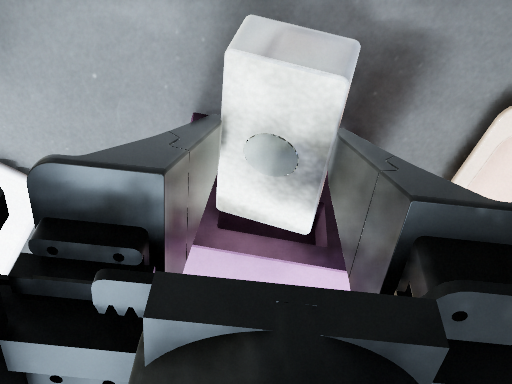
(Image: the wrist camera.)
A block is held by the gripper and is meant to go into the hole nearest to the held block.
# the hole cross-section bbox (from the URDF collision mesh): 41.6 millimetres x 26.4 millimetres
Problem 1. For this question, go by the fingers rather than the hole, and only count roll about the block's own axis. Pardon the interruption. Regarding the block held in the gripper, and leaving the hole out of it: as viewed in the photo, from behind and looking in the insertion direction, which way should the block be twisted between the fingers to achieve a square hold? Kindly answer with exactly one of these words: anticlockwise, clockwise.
anticlockwise
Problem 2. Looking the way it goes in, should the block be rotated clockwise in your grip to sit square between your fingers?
No
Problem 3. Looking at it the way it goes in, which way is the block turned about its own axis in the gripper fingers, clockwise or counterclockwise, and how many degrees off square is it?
13° clockwise
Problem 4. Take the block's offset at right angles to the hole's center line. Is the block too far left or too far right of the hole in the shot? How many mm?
Left, 2.9 mm
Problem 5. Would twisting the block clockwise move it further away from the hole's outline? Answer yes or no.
Yes
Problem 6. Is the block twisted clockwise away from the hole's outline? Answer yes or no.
Yes
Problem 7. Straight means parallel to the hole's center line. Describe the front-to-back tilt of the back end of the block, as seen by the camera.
Leaning toward the camera
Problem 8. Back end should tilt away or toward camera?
away
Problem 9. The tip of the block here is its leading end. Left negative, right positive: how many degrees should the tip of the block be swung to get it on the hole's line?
-3°
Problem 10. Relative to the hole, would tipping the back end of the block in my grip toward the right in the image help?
Yes
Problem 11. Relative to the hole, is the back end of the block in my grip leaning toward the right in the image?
No
